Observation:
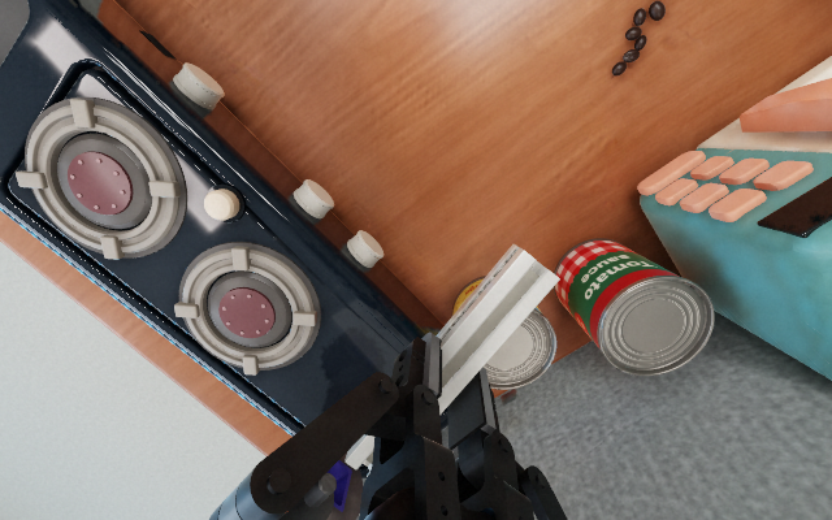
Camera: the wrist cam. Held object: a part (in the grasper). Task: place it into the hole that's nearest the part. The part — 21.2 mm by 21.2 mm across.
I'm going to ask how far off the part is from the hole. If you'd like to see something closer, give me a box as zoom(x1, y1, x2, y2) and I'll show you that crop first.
zoom(270, 380, 400, 510)
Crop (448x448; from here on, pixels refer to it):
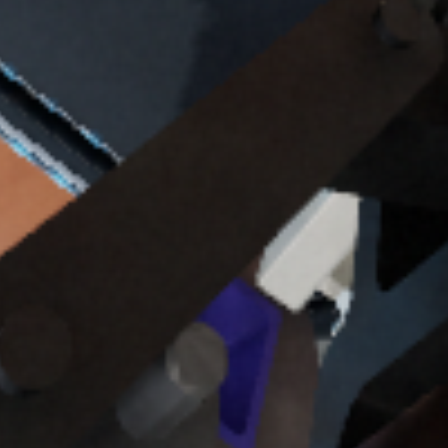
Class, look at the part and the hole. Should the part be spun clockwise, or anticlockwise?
anticlockwise
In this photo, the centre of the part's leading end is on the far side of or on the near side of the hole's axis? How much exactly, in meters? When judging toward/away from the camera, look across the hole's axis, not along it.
0.0084 m to the near side
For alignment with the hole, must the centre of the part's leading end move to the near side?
No
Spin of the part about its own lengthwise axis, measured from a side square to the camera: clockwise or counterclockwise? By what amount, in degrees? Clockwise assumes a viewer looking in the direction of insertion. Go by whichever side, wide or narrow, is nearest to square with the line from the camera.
19° counterclockwise
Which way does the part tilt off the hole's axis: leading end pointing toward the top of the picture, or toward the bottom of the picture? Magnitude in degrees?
11° down
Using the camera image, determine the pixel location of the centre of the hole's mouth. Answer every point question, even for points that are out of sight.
(208, 336)
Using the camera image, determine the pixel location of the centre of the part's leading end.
(328, 271)
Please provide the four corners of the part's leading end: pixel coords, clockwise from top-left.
(286, 186), (393, 261), (374, 366), (254, 283)
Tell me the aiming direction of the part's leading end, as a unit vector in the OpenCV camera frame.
[-0.61, 0.77, 0.17]
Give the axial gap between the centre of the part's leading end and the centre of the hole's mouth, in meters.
0.0321
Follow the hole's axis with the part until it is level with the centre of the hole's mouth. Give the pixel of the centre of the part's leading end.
(185, 377)
